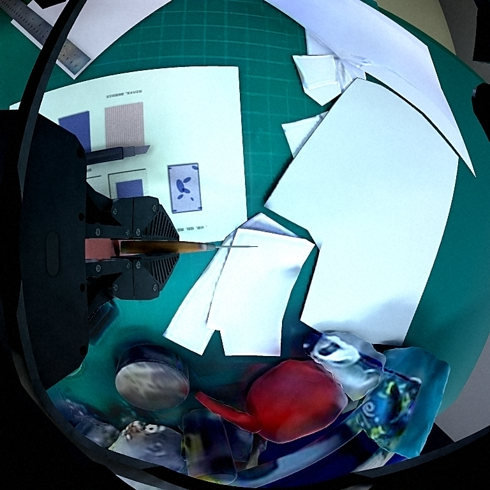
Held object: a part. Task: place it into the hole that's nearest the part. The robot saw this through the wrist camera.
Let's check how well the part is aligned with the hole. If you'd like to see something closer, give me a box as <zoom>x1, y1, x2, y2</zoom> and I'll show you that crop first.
<zoom>100, 210, 200, 310</zoom>
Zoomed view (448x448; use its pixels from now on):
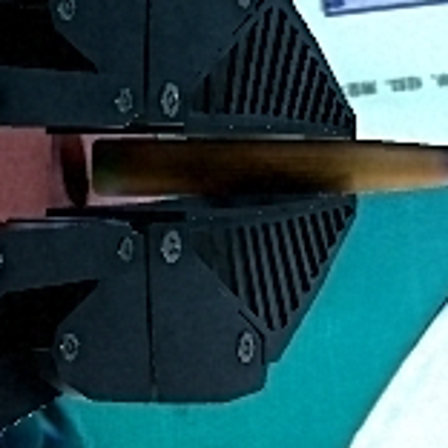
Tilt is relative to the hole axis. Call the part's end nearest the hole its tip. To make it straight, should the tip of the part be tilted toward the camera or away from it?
The tip should be tilted 13° away from the camera.
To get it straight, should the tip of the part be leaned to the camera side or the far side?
Lean it 13° to the far side.
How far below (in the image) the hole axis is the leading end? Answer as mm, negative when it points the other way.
0.8
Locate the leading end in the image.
[91, 167]
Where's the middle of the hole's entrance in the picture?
[74, 166]
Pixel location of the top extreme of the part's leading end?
[91, 138]
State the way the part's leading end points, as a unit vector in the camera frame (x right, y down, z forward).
[-0.90, 0.00, -0.43]
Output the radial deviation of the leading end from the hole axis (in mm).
0.8 mm
